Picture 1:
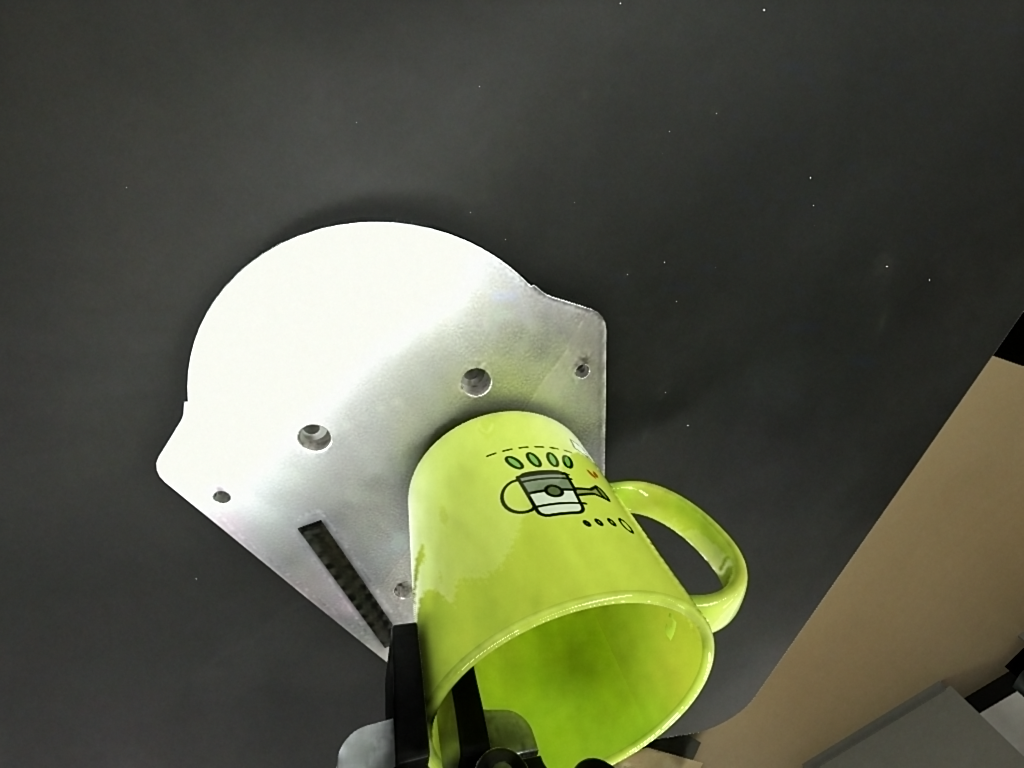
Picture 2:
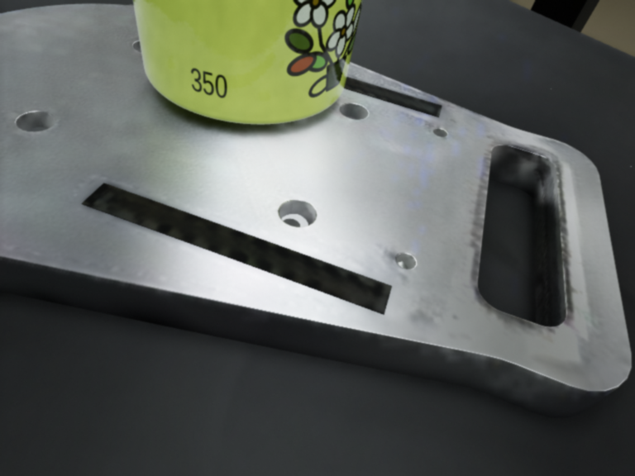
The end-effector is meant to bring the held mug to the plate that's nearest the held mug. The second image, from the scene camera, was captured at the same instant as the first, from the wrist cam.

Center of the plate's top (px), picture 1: (449, 522)
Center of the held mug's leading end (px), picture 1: (501, 488)
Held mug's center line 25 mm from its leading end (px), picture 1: (514, 526)
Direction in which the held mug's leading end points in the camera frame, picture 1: [-0.24, -0.43, 0.87]
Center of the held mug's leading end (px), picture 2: (248, 72)
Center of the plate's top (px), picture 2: (250, 129)
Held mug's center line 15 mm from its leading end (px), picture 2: (249, 37)
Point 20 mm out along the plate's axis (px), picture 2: (251, 82)
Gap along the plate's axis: 6 mm
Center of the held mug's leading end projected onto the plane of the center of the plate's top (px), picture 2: (248, 84)
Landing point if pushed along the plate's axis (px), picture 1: (498, 480)

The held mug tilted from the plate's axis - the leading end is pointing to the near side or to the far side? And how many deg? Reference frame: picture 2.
Near side, 2°

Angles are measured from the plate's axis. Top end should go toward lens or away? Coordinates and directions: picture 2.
toward

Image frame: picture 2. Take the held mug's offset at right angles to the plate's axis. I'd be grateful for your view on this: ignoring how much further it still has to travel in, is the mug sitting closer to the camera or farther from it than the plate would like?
farther

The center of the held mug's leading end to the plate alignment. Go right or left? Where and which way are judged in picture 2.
Right

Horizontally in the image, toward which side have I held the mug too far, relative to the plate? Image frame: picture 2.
The left.

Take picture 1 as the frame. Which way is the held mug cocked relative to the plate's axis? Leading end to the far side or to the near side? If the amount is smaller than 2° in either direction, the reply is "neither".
neither
